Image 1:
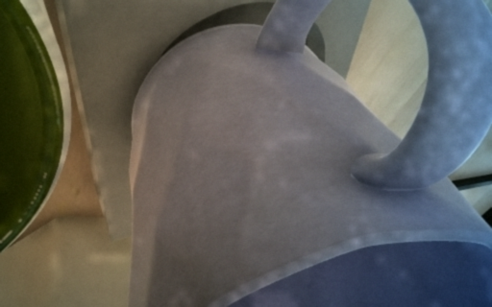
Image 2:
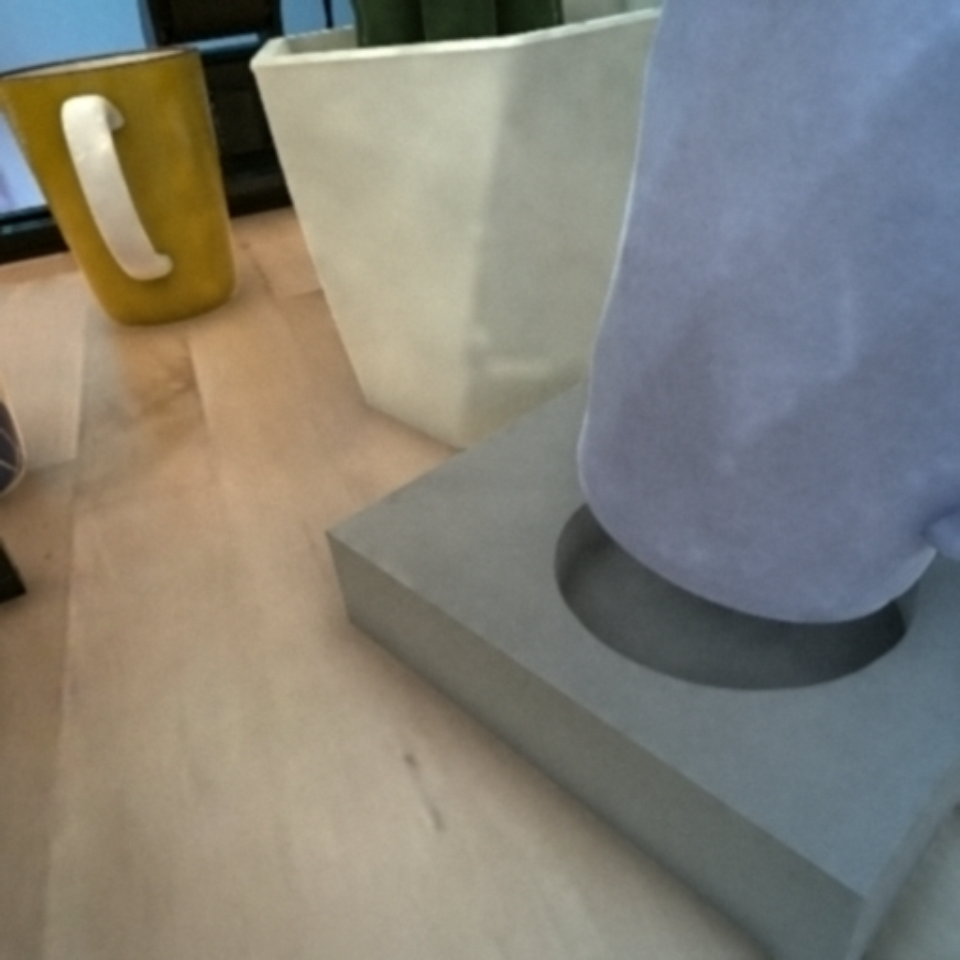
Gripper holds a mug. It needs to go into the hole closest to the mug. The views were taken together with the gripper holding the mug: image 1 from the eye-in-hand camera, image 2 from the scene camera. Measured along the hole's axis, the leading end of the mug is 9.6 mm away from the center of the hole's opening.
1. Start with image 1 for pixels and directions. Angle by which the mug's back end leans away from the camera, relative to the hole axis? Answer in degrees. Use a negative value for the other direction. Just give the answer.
-15.4

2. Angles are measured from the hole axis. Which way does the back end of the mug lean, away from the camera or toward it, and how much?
Toward the camera, 15.4 degrees.

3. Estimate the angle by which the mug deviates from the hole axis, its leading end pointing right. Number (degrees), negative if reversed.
3.5

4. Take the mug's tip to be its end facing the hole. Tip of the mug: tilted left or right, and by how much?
Right by 3.5°

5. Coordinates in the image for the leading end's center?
[232, 114]

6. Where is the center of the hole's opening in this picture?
[237, 89]

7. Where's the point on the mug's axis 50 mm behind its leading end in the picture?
[272, 210]

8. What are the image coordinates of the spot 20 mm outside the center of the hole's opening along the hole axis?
[260, 126]

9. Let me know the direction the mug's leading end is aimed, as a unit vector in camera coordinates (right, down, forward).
[-0.25, -0.60, 0.76]

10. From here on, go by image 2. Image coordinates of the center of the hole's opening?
[726, 557]

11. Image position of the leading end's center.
[737, 503]

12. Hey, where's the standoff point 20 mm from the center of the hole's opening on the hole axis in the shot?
[732, 478]

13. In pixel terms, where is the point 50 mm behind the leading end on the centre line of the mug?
[839, 276]

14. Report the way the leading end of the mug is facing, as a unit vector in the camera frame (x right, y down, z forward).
[-0.17, 0.80, 0.57]

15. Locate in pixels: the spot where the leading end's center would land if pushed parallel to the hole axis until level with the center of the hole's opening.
[734, 539]

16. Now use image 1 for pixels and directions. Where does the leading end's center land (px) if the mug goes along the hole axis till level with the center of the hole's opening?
[222, 96]

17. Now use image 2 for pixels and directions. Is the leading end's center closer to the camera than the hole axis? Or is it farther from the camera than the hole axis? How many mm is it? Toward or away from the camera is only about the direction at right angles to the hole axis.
farther, 6.2 mm

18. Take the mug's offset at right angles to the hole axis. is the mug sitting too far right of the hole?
yes

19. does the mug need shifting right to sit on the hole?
no
